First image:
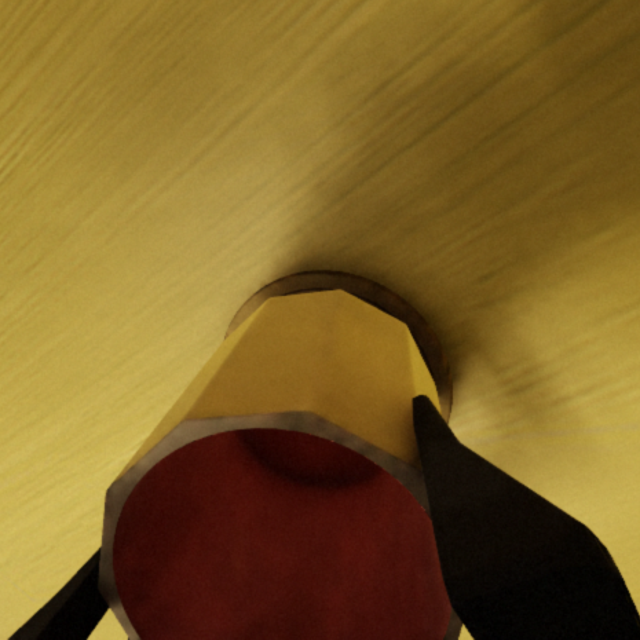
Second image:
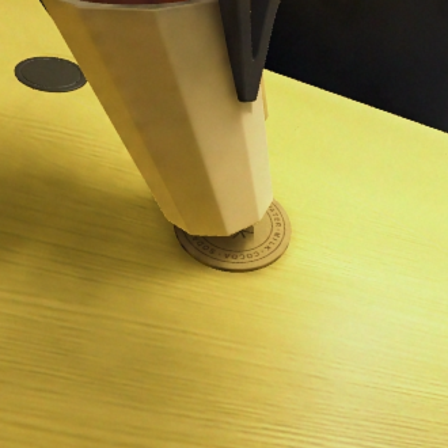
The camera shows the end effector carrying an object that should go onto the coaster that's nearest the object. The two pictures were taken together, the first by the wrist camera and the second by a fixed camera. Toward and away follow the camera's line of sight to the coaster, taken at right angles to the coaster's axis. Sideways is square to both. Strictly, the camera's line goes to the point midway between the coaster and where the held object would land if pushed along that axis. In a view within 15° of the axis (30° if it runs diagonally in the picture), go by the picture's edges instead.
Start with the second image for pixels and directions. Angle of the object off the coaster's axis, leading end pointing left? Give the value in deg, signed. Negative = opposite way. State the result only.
-10.1

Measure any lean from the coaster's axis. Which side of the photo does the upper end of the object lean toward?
The left.

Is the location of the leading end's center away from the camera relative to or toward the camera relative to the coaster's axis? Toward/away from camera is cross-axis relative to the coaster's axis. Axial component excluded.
toward

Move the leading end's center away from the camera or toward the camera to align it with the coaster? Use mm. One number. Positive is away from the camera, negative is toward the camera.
2.3

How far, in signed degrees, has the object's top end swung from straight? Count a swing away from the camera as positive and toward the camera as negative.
+6.4°

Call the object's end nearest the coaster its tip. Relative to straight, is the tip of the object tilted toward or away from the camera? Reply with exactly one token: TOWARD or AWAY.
TOWARD
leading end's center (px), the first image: (321, 393)
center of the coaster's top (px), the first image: (328, 388)
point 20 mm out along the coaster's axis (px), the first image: (313, 411)
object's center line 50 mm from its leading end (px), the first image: (305, 461)
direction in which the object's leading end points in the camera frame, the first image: [0.16, -0.28, 0.95]
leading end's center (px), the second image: (219, 200)
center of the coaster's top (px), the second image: (235, 222)
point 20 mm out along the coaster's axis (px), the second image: (234, 202)
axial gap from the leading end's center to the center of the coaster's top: 23.6 mm
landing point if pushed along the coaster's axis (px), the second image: (222, 223)
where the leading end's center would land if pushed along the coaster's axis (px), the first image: (338, 366)
